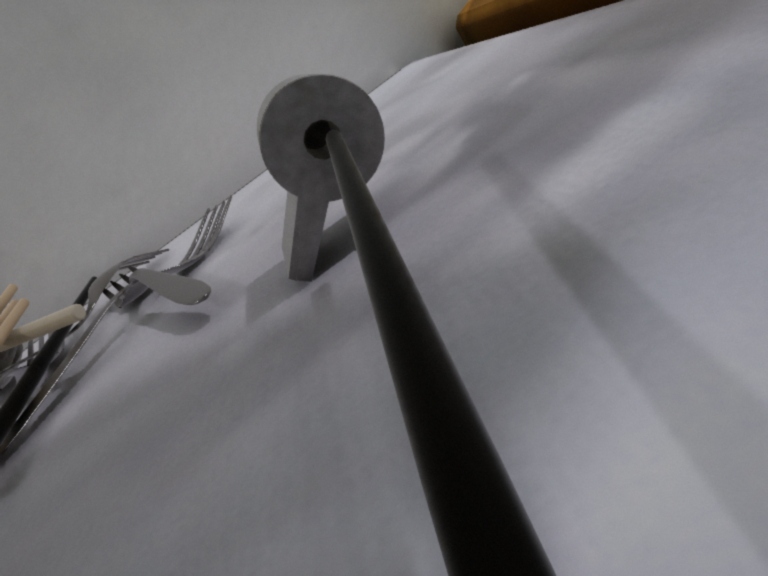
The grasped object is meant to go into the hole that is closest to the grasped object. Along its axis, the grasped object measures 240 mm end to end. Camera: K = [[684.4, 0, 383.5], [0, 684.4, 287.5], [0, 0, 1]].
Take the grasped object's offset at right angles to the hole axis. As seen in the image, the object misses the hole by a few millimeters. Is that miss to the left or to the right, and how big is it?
To the right, 1.8 mm

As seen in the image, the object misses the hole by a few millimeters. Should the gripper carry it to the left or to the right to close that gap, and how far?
To the left, 1.8 mm

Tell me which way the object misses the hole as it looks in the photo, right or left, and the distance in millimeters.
Right, 1.8 millimeters

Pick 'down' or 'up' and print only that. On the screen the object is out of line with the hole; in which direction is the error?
up

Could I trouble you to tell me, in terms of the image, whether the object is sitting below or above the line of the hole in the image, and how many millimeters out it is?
Above, 1.4 mm

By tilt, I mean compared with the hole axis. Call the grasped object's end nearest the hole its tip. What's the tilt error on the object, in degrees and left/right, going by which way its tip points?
2.7° right

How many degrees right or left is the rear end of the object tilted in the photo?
2.7° left.

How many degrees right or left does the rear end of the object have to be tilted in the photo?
2.7° right.

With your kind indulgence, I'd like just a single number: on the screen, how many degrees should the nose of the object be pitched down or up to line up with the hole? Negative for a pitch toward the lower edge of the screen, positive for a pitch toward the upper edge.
-6.7°

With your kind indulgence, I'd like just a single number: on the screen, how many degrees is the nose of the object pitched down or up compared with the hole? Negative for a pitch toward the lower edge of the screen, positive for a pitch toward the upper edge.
+6.7°
